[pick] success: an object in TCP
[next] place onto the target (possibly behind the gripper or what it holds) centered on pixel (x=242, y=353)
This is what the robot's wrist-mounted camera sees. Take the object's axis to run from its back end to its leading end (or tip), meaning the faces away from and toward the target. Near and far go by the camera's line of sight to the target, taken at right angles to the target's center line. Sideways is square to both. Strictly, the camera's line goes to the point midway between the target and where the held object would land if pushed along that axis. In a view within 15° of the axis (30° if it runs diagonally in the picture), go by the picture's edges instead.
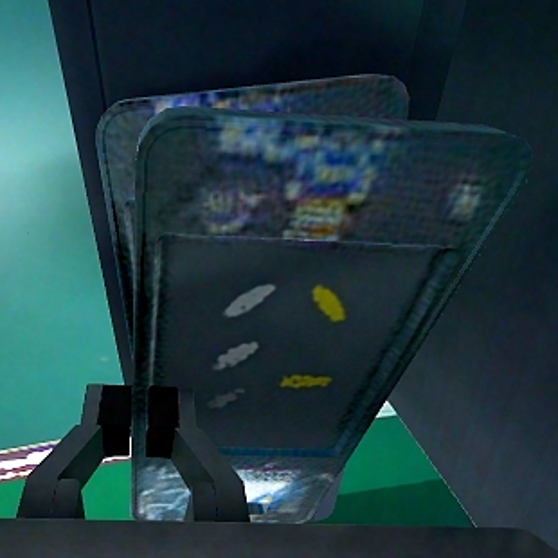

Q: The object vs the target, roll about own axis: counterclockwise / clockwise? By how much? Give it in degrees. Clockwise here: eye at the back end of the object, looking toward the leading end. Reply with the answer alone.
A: clockwise, 8 degrees
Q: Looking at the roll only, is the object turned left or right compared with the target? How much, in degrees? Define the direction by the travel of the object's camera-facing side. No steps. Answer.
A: right, 8 degrees
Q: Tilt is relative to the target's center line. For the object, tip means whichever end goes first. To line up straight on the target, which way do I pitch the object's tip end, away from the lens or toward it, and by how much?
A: Away from the lens, 5°
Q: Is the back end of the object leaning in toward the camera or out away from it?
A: away
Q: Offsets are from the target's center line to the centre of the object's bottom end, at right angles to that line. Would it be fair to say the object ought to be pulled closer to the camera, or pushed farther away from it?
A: pulled
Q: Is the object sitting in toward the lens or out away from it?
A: out
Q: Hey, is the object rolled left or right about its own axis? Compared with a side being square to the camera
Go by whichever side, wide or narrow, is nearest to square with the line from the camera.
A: right
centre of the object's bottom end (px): (251, 384)
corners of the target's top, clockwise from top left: (87, 103), (421, 68), (323, 483), (153, 495)
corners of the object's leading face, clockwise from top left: (137, 102), (519, 125), (300, 504), (130, 502)
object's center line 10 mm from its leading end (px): (257, 406)
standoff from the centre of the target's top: 14 mm
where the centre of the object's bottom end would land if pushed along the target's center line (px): (244, 361)
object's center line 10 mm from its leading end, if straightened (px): (258, 404)
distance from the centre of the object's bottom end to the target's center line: 4 mm
